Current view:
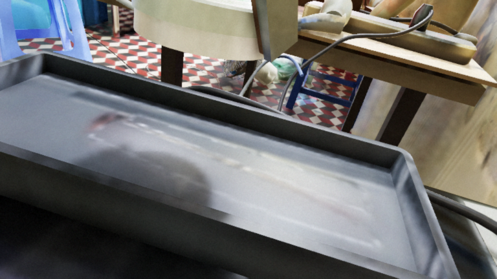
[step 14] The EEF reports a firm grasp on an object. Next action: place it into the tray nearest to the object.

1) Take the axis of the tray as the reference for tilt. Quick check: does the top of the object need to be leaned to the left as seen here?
Yes.
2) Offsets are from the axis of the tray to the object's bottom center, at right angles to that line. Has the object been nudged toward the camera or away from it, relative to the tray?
Away from it
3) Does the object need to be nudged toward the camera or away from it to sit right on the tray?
Toward it
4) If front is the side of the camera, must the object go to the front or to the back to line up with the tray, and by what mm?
To the front, 5 mm.
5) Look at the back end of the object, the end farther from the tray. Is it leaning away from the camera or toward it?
Away
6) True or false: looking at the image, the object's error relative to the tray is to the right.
True
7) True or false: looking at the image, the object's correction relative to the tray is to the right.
False
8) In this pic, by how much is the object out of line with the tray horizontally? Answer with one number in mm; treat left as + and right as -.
-6 mm
